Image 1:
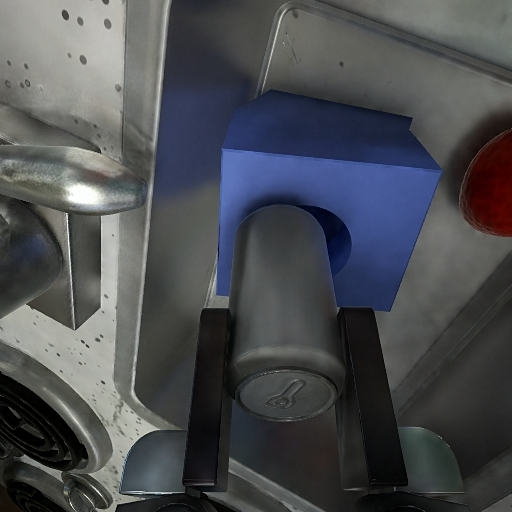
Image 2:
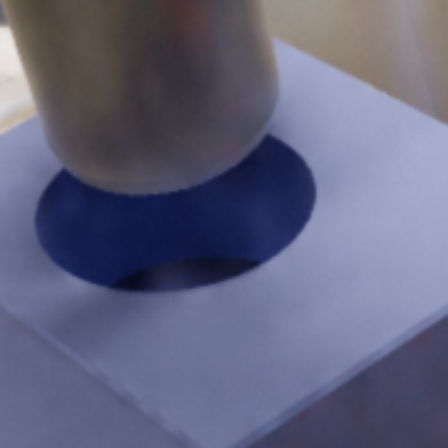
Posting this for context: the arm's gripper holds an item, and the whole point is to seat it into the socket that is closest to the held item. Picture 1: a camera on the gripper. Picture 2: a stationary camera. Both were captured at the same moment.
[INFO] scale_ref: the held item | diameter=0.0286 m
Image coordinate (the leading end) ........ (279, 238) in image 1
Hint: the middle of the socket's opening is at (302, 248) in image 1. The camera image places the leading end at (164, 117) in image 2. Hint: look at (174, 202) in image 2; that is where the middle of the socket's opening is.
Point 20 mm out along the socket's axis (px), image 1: (305, 286)
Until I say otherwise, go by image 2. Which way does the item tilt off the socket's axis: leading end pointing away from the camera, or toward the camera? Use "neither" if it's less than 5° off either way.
Away
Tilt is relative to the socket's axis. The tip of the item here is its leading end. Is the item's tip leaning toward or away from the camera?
It's leaning away from the camera.
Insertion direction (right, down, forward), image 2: [0.16, 0.74, 0.65]
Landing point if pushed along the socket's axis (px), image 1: (279, 230)
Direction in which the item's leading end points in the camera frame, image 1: [0.02, -0.68, 0.74]
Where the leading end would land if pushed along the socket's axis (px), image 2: (169, 151)
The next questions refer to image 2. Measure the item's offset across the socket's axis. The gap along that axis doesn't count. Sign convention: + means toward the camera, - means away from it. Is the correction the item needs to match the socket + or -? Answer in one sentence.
The correction is +.
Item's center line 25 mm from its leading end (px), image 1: (281, 297)
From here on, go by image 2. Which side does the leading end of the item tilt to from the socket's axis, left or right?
Right
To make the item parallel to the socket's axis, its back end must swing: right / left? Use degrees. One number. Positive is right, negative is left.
4.8
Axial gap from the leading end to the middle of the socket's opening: 5.0 mm
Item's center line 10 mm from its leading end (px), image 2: (147, 51)
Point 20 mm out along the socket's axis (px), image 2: (152, 56)
